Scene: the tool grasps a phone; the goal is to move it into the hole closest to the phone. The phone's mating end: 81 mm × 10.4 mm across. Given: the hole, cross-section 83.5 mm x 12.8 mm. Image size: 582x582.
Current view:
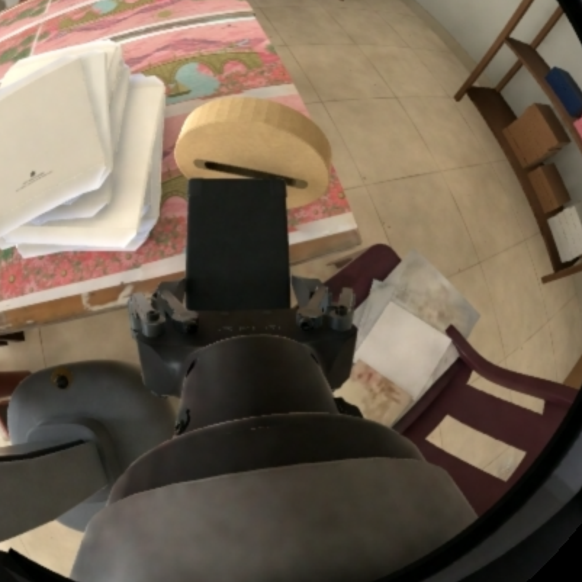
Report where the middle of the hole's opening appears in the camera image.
[250, 173]
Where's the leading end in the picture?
[236, 178]
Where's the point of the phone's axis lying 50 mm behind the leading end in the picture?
[237, 236]
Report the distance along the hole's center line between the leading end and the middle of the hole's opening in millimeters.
15.3 mm
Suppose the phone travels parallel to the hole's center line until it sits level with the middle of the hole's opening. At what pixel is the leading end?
[240, 163]
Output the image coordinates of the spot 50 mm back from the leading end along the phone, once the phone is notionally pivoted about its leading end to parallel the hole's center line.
[223, 234]
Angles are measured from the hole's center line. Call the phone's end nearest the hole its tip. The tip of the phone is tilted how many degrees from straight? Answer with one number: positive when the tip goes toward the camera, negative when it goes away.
+3.4°
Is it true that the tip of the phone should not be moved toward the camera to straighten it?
Yes
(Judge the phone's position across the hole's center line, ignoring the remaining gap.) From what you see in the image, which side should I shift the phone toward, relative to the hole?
The right
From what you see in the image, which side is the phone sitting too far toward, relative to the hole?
The left
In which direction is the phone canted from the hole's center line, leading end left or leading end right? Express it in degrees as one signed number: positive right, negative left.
-13.1
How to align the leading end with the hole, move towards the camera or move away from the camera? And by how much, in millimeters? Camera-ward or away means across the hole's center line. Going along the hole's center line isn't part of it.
Can't tell exactly from this view: somewhere between 8.0 mm away and 19.0 mm away. A closer look or another angle would help.
